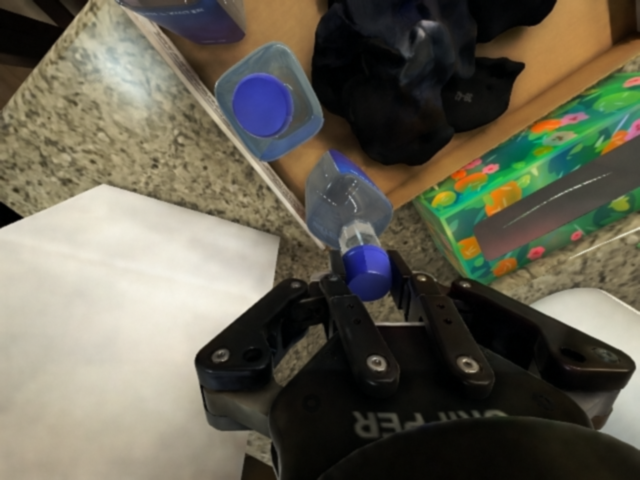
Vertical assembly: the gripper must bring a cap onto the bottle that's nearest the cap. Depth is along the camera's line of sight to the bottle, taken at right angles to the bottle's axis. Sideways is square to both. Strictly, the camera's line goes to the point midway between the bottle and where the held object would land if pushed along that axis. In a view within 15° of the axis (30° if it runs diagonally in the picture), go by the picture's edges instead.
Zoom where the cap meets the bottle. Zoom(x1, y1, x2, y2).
zoom(310, 220, 410, 320)
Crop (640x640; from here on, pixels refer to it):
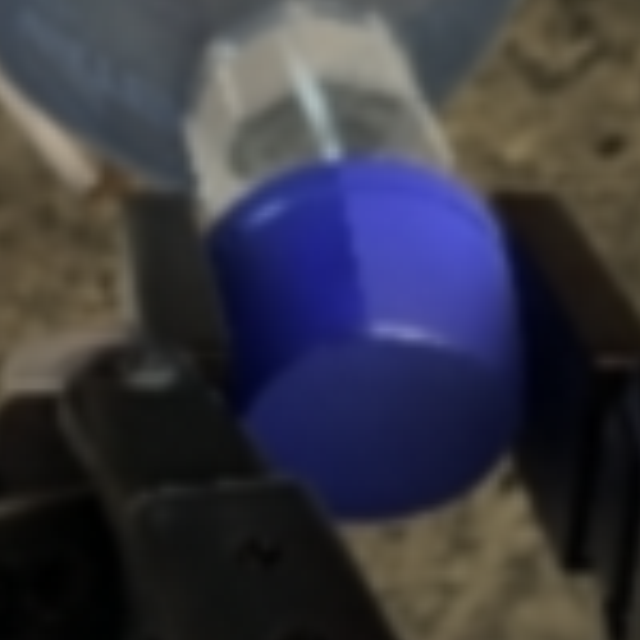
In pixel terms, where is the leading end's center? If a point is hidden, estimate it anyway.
(343, 273)
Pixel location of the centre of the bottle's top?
(328, 178)
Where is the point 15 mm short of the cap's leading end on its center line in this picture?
(366, 382)
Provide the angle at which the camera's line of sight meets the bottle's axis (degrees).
32
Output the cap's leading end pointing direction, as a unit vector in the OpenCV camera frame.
[-0.01, -0.62, 0.79]
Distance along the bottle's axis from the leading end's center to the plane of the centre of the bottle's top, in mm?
6.5 mm
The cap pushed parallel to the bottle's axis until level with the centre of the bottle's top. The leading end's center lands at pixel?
(332, 239)
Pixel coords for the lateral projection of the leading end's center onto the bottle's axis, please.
(340, 211)
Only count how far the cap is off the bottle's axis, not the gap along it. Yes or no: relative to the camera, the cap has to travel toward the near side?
Yes
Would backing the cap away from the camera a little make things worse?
Yes
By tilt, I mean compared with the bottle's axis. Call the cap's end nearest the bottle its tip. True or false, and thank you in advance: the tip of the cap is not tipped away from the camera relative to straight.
True
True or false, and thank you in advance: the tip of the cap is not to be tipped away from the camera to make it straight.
False
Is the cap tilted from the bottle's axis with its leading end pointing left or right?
Right
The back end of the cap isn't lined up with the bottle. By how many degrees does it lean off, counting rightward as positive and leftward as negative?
-5°
